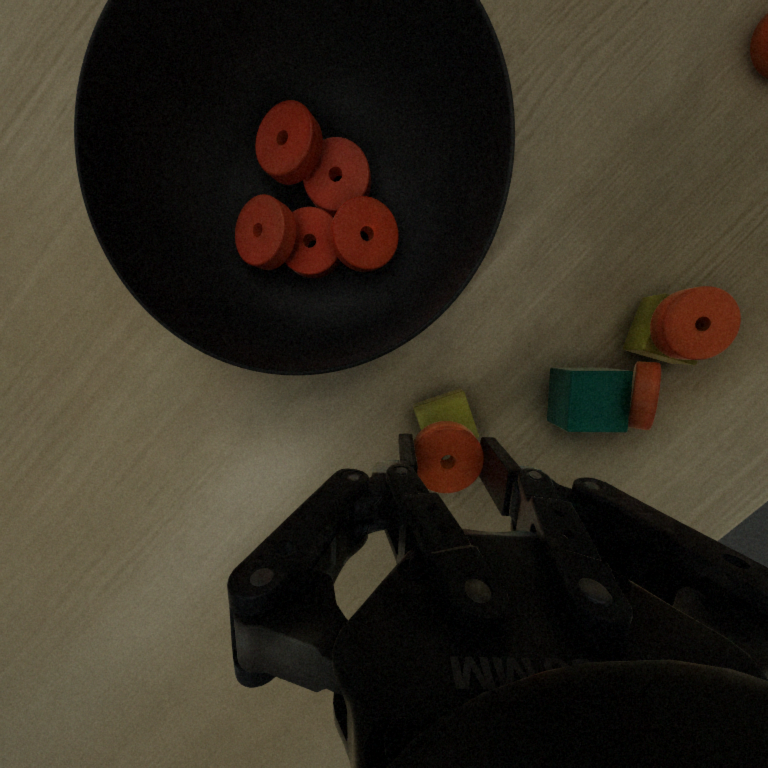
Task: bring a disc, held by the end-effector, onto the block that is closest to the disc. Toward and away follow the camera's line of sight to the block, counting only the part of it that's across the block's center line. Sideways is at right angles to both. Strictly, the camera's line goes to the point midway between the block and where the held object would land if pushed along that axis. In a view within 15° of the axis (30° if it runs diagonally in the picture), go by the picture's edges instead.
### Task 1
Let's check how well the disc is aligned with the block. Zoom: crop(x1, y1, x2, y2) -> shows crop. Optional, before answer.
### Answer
crop(360, 350, 530, 520)
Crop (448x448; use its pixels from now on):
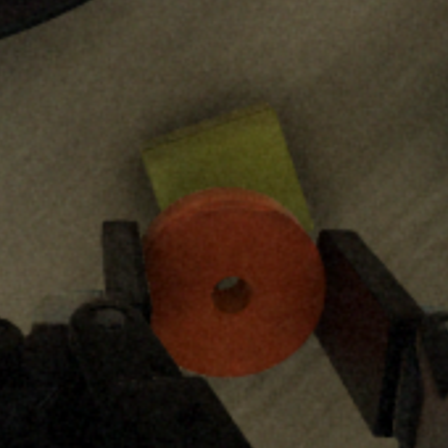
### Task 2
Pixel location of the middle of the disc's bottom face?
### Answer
(221, 270)
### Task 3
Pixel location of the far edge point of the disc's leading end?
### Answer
(258, 343)
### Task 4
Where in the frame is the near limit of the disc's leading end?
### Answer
(183, 194)
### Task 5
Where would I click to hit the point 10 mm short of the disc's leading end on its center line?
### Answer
(231, 293)
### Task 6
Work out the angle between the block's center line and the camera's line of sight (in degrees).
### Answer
16°
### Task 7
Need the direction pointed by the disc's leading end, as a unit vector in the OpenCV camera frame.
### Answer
[0.00, -0.23, 0.97]
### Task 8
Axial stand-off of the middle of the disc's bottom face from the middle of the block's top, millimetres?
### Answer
19.5 mm
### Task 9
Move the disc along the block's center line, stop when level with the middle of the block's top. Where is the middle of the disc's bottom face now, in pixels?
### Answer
(209, 241)
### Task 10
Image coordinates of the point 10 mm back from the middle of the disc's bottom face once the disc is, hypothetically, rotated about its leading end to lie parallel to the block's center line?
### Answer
(229, 288)
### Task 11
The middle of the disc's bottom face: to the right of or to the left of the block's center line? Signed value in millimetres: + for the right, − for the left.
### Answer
-8.6
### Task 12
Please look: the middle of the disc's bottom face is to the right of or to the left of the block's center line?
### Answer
left
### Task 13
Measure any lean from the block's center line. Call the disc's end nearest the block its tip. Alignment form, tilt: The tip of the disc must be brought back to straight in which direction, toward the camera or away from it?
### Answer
The tip must be brought back 7° away from the camera.
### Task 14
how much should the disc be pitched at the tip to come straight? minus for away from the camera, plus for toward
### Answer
-7°
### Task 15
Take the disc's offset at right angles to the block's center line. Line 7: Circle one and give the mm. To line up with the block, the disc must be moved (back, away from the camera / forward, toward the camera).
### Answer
Forward, toward the camera, 8.6 mm
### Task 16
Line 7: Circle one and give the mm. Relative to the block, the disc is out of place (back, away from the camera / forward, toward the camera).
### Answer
Back, away from the camera, 8.6 mm
